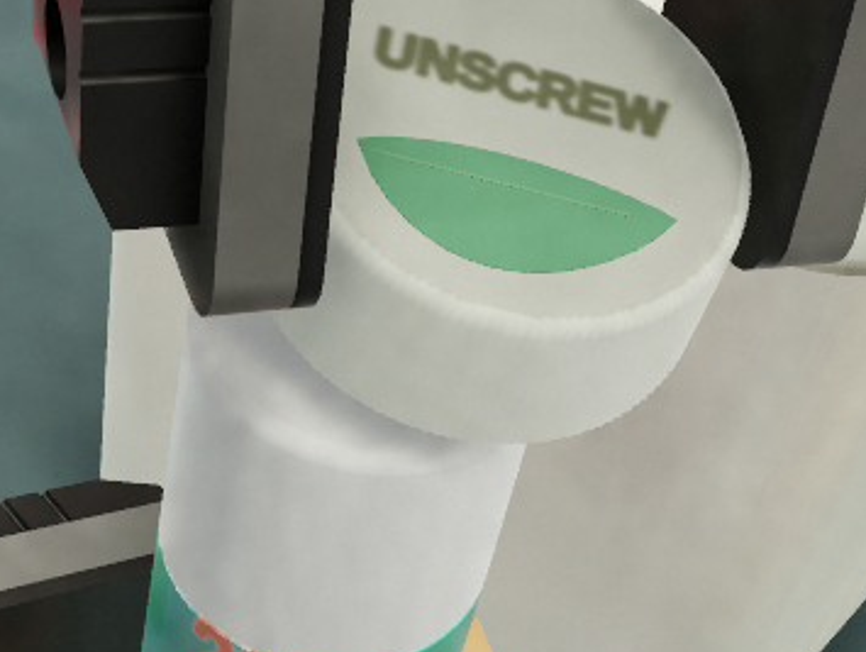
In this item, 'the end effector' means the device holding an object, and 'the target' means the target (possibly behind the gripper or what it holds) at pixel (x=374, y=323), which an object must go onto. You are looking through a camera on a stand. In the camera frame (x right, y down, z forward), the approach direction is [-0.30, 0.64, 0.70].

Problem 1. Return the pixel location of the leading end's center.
(478,246)

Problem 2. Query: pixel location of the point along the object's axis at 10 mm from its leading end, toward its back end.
(512,161)

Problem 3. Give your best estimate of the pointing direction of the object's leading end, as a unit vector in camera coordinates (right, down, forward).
[-0.37, 0.50, 0.78]

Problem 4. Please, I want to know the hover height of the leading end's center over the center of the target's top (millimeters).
5

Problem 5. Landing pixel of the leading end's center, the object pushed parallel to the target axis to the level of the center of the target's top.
(466,295)

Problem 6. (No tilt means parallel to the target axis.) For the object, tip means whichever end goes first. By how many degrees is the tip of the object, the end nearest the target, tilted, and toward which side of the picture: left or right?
4.5° to the left

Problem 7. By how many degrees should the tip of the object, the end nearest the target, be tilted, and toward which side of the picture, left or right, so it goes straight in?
4.5° to the right

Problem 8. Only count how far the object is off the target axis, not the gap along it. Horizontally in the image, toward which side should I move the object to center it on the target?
The left.

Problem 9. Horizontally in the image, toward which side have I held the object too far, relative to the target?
The right.

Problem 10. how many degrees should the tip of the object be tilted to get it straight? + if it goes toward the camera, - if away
+9.0°

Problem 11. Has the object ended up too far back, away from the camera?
Yes
